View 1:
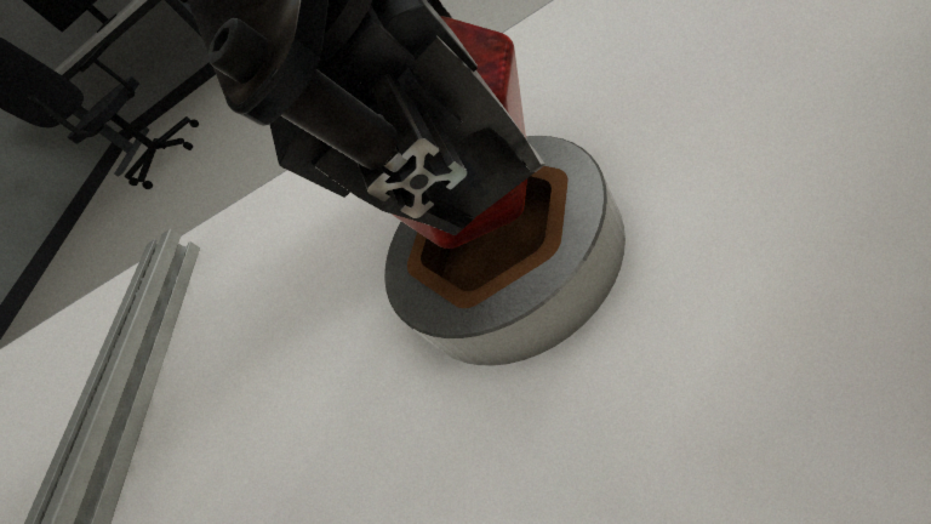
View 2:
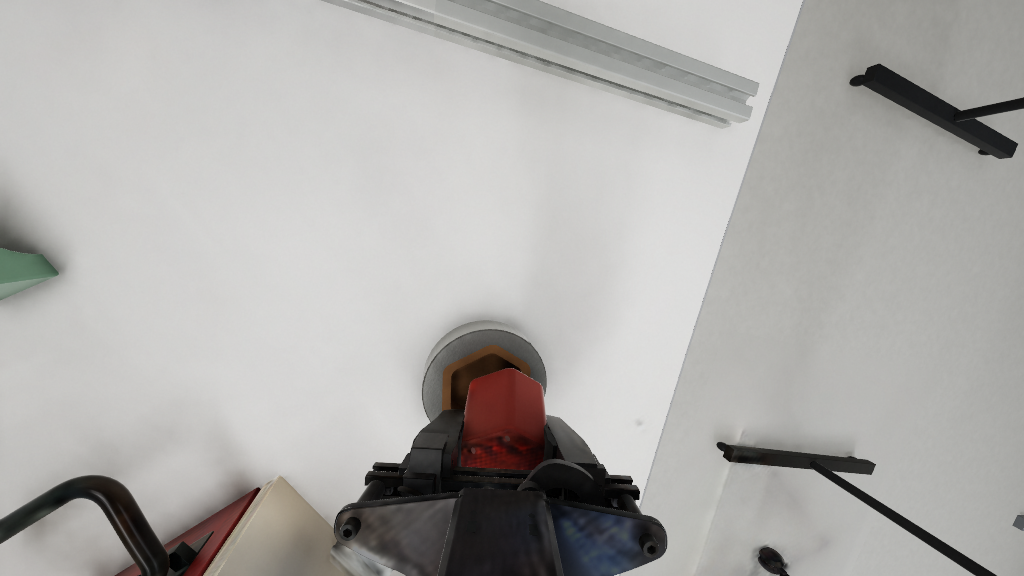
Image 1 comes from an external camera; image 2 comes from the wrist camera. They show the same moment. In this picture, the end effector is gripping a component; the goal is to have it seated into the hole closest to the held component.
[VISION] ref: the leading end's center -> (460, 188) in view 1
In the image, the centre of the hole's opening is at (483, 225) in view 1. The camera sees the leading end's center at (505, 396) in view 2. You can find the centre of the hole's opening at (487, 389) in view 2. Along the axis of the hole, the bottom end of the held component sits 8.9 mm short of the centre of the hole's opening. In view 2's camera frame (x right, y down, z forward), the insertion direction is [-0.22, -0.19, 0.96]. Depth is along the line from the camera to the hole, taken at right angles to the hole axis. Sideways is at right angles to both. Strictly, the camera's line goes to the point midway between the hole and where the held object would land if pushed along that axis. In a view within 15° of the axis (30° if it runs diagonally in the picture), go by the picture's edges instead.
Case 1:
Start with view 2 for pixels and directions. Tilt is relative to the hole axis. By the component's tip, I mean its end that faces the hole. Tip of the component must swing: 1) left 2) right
1

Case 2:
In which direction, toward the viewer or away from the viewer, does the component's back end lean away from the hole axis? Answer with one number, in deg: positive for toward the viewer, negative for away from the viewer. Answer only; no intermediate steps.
-10

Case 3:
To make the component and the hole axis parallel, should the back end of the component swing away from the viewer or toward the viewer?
Toward

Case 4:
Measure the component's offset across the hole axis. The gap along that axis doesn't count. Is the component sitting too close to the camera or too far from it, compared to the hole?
Too far

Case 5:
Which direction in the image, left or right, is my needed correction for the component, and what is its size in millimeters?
Left, 8.5 mm

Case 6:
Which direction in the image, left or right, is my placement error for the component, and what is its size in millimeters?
Right, 8.5 mm
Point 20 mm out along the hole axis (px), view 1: (447, 180)
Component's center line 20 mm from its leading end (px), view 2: (504, 425)
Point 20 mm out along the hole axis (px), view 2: (492, 408)
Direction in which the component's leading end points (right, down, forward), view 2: [0.01, -0.43, 0.90]
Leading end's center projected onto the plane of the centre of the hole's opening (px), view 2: (502, 389)
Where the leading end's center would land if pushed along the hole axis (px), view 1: (474, 207)

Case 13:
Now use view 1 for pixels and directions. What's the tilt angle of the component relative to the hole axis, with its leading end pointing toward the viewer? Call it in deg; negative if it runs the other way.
-14
